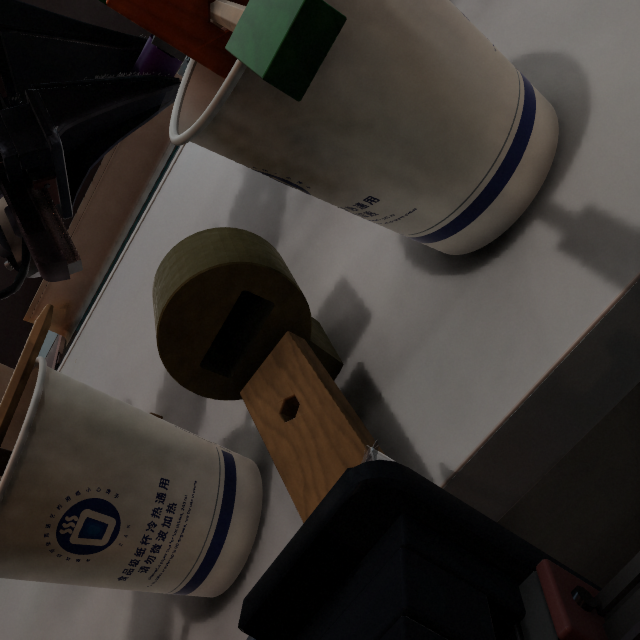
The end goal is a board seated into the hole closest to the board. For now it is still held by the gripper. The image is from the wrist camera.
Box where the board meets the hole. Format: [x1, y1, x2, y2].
[100, 190, 380, 470]
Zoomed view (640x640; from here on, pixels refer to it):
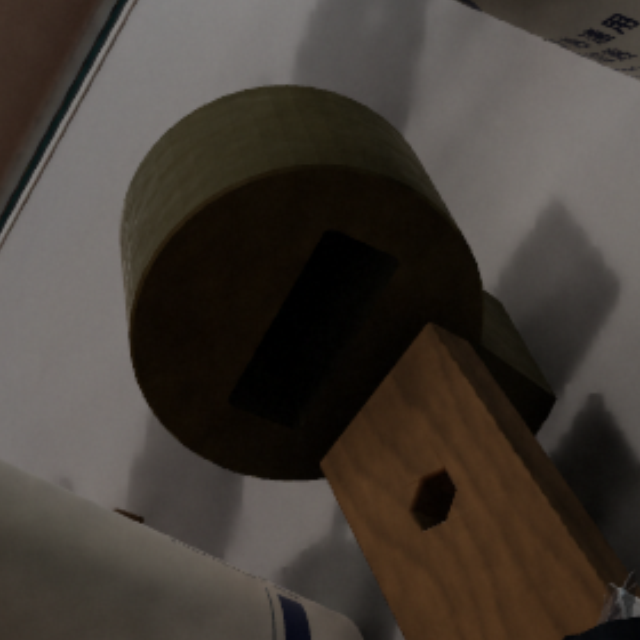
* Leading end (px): (392, 402)
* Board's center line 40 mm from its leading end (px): (504, 592)
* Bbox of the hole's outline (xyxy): [224, 226, 402, 431]
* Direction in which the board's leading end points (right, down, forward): [-0.38, -0.51, 0.77]
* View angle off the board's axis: 40.4°
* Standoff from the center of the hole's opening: 8.3 mm
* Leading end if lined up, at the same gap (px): (322, 360)
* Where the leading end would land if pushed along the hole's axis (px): (381, 373)
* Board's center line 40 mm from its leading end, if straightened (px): (461, 576)

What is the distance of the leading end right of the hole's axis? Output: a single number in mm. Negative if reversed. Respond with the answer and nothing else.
+7.1

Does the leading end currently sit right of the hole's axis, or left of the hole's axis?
Right

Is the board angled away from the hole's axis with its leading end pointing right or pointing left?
Left

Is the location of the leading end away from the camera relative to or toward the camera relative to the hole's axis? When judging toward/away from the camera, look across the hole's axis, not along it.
Away

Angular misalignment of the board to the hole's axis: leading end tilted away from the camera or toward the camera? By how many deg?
Toward, 7.3°

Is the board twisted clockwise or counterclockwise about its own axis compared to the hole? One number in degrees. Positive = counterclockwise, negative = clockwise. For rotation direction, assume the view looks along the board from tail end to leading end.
-6.8
